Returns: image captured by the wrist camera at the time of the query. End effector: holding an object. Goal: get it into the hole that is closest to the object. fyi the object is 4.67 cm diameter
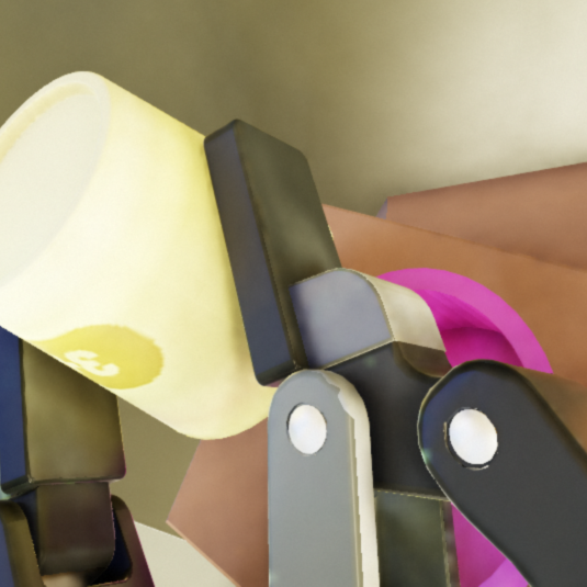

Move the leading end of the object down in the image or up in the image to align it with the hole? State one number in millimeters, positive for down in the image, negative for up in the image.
6.6

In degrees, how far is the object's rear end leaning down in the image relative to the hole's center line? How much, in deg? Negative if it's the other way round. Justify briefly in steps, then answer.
Leading end at (231, 299)
30 mm back along its center line: (113, 229)
If it were straight, that would be at (110, 233)
The difference has a component of 4.6 px up in the image
At about 6.4 px/mm, that's 4.6 / 6.4 = 0.7 mm
Its rear end leans asin(0.7 / 30) = 1° that way, so its leading end points down in the image
Answer: -1

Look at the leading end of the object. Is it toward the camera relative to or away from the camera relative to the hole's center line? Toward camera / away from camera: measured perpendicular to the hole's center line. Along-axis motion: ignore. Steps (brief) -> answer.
Leading end at (231, 299), hole at (400, 431)
Gap along the axis ≈ 28.3 mm
Pushed straight in, it lands at (322, 349)
Its miss has a component of 101.9 px away from the camera
Scale that way ≈ 4.46 px/mm
Offset = 101.9 / 4.46 = 22.8 mm
Answer: away
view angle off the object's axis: 47°
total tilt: 1°
